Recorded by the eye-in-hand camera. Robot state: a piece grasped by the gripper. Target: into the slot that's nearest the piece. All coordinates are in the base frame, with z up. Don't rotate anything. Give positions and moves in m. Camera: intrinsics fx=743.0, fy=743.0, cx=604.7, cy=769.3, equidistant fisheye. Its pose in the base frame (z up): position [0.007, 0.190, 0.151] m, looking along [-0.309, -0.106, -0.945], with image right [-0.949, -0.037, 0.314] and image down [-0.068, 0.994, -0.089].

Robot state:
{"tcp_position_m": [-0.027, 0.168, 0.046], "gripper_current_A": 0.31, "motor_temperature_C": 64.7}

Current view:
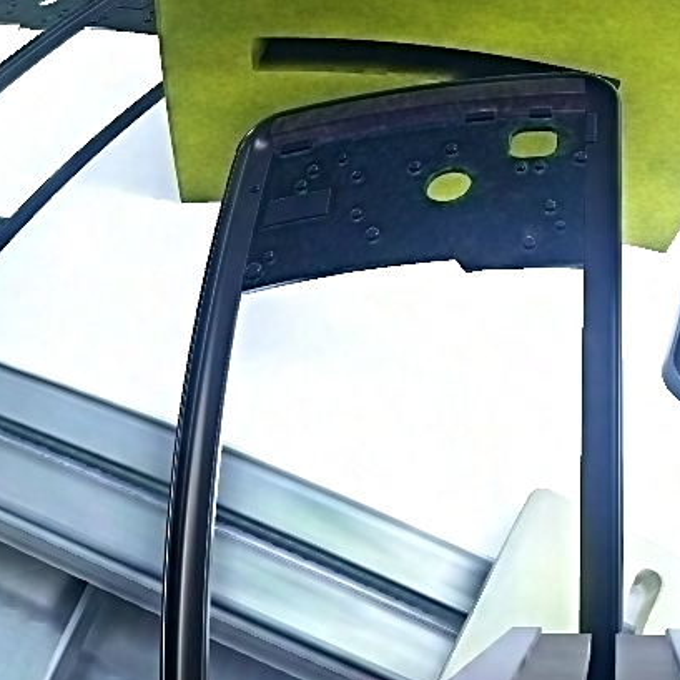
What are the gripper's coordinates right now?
[-0.027, 0.168, 0.046]
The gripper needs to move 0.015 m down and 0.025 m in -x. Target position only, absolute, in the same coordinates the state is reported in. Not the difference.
[-0.052, 0.168, 0.031]
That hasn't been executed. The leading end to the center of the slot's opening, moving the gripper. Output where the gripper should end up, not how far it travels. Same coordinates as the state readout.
[-0.026, 0.151, 0.044]
